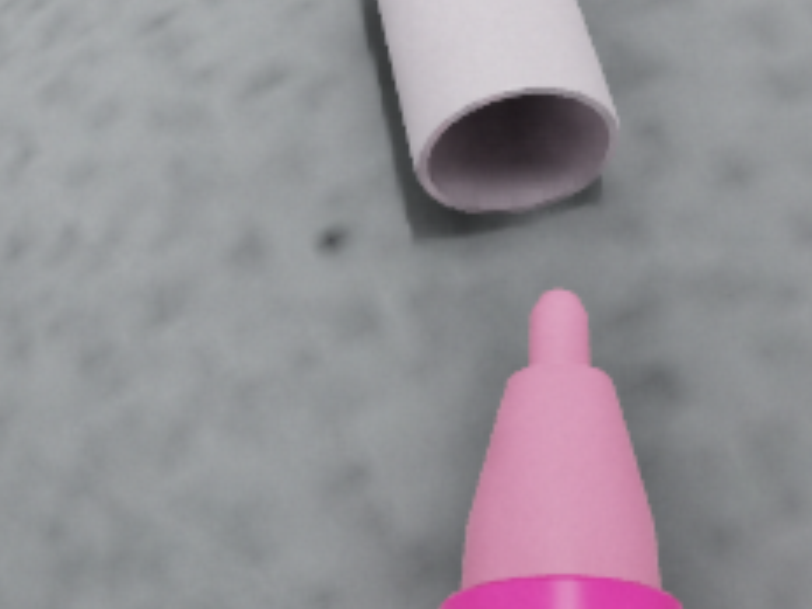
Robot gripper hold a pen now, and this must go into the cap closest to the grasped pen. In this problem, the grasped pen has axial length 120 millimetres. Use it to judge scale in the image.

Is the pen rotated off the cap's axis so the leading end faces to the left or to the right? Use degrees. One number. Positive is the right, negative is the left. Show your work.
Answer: Leading end at (558, 298)
20 mm back along its center line: (560, 568)
If it were straight, that would be at (625, 560)
The difference has a component of 64.7 px to the left
At about 15.54 px/mm, that's 64.7 / 15.54 = 4.2 mm
Its back end leans asin(4.2 / 20) = 12° that way, so its leading end points to the right
Answer: 12
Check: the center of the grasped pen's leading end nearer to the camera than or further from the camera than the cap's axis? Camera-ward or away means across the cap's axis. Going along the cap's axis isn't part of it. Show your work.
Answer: Leading end at (558, 298), cap at (519, 154)
Gap along the axis ≈ 15.1 mm
Pushed straight in, it lands at (515, 140)
Its miss has a component of 14.8 px nearer to the camera
Scale that way ≈ 7.8 px/mm
Offset = 14.8 / 7.8 = 1.9 mm
Answer: nearer
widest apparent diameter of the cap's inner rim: 186 px
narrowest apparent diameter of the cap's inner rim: 110 px
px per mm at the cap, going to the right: 13.0
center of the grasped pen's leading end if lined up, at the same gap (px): (562, 311)
